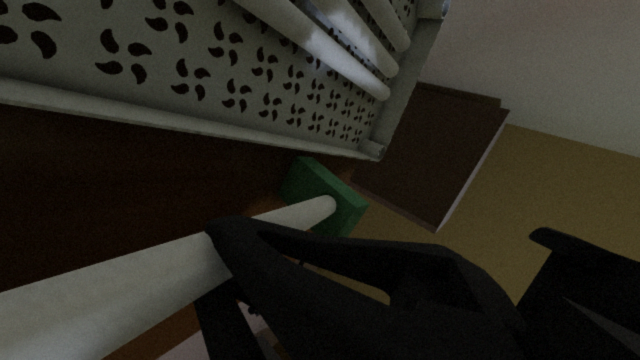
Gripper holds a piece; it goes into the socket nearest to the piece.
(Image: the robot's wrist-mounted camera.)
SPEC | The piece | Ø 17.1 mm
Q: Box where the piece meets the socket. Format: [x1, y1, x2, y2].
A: [240, 130, 360, 250]
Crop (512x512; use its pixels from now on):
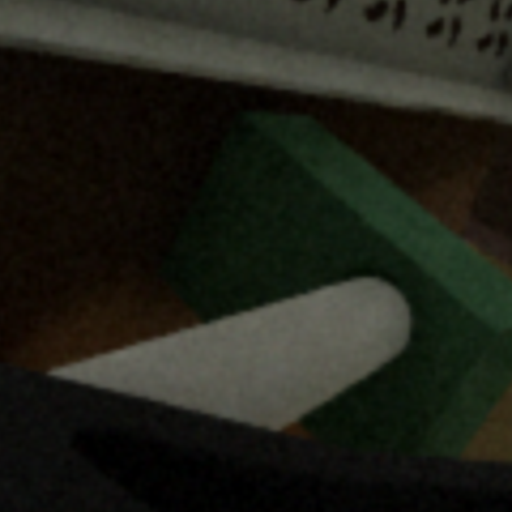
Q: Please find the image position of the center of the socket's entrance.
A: x=369, y=311
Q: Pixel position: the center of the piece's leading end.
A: x=368, y=321
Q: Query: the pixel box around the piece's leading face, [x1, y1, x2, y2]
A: [326, 277, 411, 365]
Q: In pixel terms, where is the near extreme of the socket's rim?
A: x=407, y=304
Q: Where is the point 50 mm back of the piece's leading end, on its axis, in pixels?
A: x=268, y=366
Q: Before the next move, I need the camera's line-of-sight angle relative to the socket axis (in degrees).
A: 35 deg
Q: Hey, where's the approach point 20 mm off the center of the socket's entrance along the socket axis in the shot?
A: x=308, y=322
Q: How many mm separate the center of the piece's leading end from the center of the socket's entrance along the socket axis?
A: 5 mm
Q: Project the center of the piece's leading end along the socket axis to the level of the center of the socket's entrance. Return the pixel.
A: x=383, y=318
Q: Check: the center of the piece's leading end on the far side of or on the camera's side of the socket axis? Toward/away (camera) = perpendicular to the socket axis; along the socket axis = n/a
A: camera's side
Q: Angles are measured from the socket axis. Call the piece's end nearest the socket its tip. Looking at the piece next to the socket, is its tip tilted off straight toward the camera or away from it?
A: Its tip is tilted off away from the camera.
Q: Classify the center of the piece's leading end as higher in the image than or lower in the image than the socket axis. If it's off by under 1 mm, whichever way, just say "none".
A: lower
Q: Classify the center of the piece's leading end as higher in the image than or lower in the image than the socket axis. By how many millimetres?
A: lower, 2 mm
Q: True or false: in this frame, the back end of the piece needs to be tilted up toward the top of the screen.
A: True
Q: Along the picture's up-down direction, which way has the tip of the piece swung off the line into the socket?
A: Upward
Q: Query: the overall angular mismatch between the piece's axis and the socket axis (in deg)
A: 17 deg
